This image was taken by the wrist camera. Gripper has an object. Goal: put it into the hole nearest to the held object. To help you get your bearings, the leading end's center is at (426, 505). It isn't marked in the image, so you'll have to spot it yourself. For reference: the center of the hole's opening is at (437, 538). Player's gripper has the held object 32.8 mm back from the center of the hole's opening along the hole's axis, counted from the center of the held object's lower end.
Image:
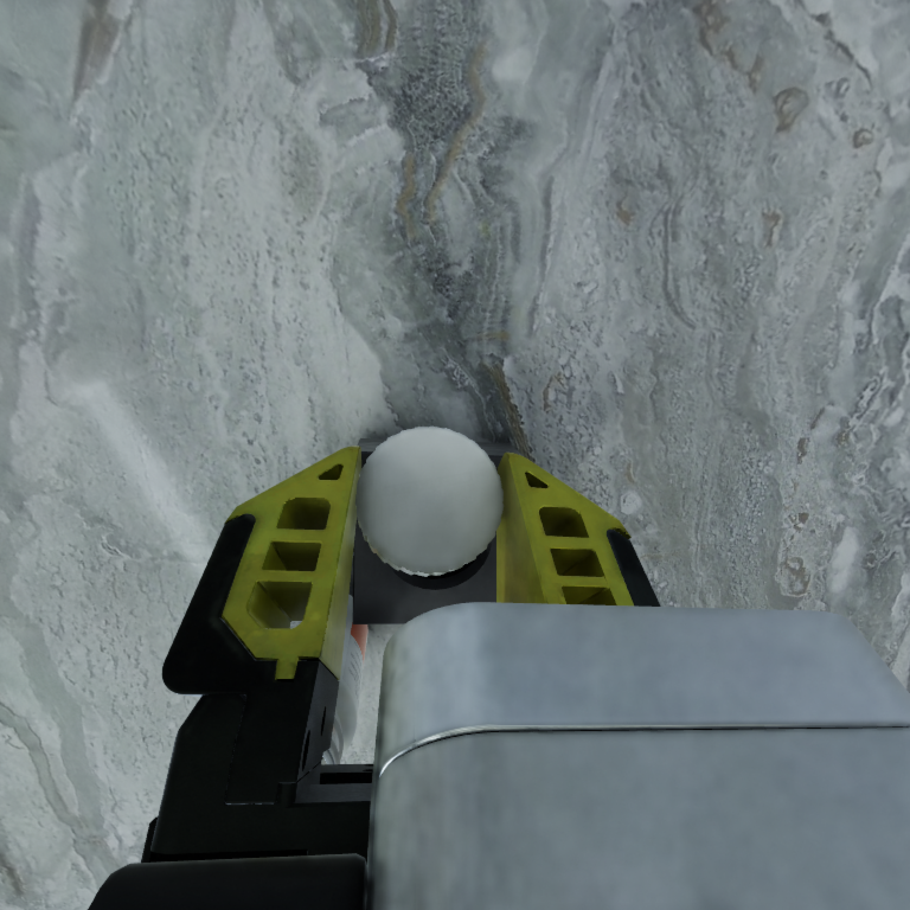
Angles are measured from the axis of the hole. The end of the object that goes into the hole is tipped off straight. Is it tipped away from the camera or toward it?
away
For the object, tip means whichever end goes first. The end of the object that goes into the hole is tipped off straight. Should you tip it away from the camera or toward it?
toward
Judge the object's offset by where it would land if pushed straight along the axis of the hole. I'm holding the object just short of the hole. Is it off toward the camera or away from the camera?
It's off toward the camera.
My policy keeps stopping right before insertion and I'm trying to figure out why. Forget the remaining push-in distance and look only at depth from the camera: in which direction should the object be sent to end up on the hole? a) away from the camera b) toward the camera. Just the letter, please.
a
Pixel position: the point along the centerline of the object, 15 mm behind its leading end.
(431, 496)
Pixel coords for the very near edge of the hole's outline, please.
(428, 485)
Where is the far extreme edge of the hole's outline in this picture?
(445, 589)
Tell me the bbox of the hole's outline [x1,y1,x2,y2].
[381, 484, 492, 589]
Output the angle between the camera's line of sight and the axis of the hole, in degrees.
22 degrees
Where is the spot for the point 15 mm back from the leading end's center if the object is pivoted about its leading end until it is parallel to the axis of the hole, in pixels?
(429, 523)
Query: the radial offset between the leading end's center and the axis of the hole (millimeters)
24 mm
